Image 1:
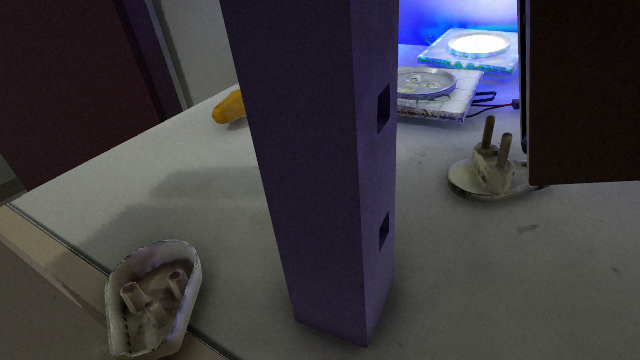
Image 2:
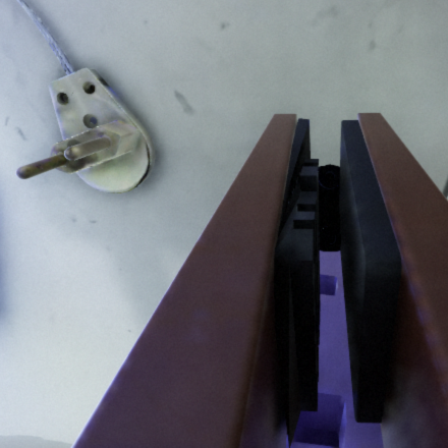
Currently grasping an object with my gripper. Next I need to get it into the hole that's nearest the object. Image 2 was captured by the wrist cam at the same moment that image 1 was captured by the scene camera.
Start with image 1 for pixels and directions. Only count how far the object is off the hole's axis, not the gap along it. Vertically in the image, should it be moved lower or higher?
Higher
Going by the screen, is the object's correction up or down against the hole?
The correction is up on the screen.
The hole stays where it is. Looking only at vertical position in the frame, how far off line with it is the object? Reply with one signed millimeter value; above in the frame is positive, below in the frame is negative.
-3.8 mm
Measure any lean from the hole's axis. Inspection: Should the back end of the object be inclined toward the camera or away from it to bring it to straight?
The back end should be inclined 19° toward the camera.
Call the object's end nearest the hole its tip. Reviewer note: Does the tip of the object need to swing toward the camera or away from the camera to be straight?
The tip needs to swing 19° away from the camera.
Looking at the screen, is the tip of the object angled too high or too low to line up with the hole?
Too high
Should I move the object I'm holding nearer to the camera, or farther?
I should move it nearer.
